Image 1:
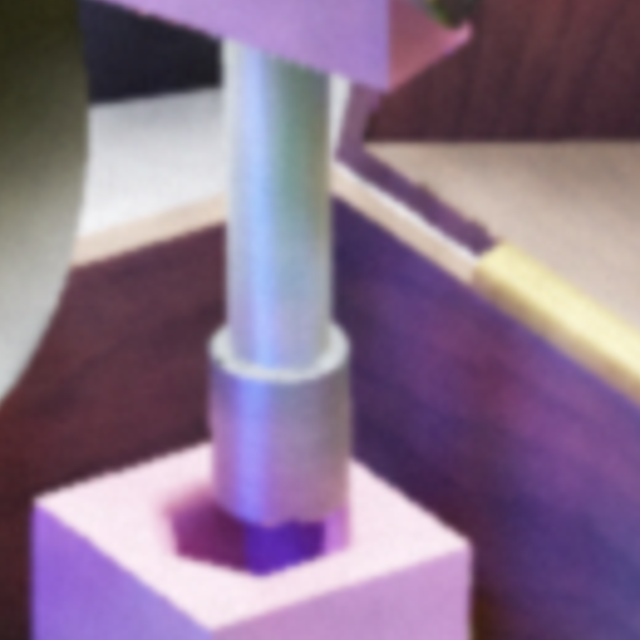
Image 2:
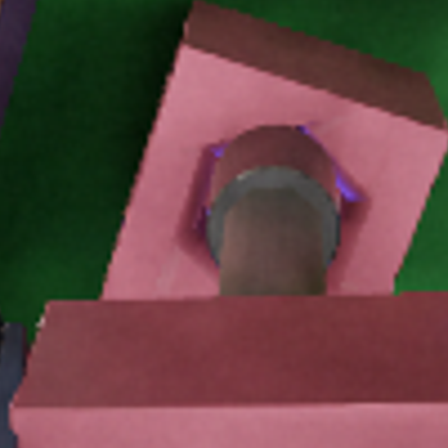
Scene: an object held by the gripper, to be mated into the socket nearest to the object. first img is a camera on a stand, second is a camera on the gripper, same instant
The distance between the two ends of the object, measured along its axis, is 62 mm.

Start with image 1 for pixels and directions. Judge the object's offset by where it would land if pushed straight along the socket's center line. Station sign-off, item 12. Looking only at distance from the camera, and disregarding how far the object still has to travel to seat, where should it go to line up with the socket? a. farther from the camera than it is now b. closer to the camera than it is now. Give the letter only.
b

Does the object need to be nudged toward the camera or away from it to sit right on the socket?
Toward it

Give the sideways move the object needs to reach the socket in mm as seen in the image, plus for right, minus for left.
-2.4 mm

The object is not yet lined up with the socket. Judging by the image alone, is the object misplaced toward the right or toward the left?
Toward the right

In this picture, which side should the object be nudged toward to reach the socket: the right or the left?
It should be nudged toward the left.
